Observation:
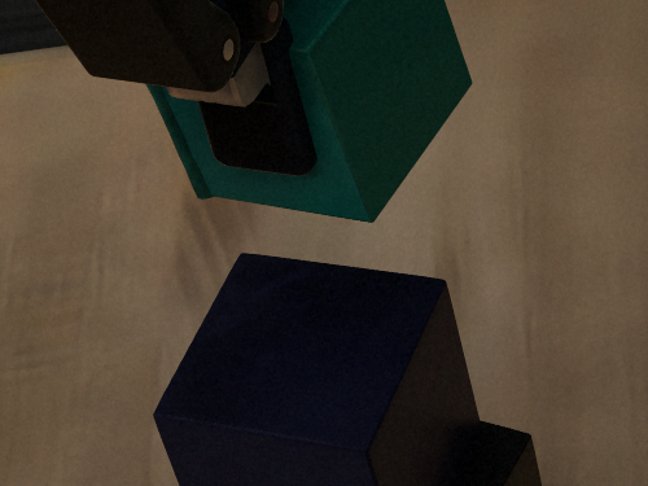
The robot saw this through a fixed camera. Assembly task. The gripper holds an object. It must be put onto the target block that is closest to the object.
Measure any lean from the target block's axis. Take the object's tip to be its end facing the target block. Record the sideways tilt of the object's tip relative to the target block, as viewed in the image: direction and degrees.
Right, 5°
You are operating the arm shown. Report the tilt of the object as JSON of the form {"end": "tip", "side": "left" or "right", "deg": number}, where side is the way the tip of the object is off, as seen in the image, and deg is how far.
{"end": "tip", "side": "right", "deg": 5}
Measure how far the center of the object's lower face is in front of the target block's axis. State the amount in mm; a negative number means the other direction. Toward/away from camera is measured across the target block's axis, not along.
-26.8
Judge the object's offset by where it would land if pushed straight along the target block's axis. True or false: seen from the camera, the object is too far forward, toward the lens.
False
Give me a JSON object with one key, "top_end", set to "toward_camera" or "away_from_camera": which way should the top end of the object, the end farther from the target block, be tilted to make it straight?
{"top_end": "toward_camera"}
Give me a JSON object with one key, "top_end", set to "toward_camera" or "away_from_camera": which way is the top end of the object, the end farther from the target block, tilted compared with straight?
{"top_end": "away_from_camera"}
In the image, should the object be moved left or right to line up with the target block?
Left
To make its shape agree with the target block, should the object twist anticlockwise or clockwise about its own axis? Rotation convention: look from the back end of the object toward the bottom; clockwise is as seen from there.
Anticlockwise
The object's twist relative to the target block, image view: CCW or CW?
CW
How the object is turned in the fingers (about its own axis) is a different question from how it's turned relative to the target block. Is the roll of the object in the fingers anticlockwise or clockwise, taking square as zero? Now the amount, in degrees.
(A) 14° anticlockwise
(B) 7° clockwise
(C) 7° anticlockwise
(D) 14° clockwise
B
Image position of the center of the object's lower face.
(333, 141)
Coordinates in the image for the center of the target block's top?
(300, 345)
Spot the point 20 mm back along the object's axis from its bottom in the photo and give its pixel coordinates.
(305, 68)
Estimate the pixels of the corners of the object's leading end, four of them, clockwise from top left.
(299, 63), (474, 83), (372, 227), (193, 198)
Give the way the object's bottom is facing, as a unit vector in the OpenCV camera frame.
[0.32, 0.72, 0.62]
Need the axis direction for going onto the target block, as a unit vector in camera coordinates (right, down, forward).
[0.23, 0.70, 0.68]
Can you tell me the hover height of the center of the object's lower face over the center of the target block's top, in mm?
29.3
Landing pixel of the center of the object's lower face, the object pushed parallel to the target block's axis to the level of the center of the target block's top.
(360, 239)
